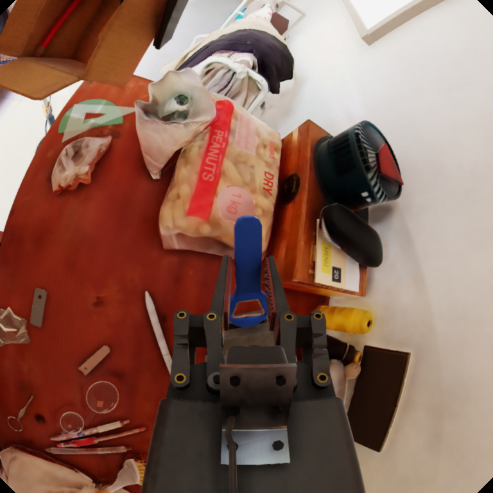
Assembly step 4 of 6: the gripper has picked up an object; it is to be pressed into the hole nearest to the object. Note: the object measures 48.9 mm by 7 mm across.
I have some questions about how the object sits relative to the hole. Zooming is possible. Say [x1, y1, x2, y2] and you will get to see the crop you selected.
[170, 190, 360, 380]
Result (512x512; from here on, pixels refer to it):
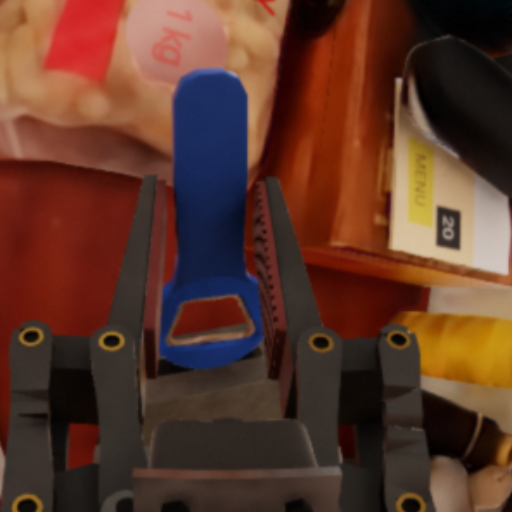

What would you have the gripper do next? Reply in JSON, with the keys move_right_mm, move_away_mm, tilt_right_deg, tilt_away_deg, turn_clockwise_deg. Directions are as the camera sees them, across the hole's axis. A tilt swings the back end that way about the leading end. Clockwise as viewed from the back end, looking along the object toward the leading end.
{"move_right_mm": -2.8, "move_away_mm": 10.0, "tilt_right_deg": 1, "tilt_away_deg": 1, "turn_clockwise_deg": -6}

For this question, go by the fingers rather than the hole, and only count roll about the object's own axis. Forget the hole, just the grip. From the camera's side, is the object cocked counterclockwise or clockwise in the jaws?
counterclockwise

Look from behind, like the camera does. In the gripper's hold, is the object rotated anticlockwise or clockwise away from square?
It's rotated anticlockwise by 10 degrees.
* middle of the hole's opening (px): [203, 359]
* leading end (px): [210, 364]
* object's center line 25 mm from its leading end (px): [210, 318]
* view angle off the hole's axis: 47°
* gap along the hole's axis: 6.8 mm
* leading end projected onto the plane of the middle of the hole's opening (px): [209, 375]
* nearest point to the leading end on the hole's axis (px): [203, 348]
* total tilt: 1°
